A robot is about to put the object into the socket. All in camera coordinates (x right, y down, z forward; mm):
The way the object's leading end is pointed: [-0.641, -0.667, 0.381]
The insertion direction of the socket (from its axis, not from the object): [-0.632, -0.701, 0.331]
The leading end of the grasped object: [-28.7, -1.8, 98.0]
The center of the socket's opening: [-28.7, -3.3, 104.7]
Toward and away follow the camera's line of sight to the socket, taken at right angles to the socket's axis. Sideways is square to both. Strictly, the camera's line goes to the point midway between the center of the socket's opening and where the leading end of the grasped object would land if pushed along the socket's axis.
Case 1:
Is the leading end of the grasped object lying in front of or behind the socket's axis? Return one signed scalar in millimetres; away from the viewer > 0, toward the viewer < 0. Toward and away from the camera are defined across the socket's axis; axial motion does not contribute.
-5.7
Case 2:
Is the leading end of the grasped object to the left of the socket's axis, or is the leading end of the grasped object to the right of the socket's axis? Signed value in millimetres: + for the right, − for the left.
-2.2
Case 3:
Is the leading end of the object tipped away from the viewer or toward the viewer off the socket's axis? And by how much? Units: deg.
away, 3.3 degrees
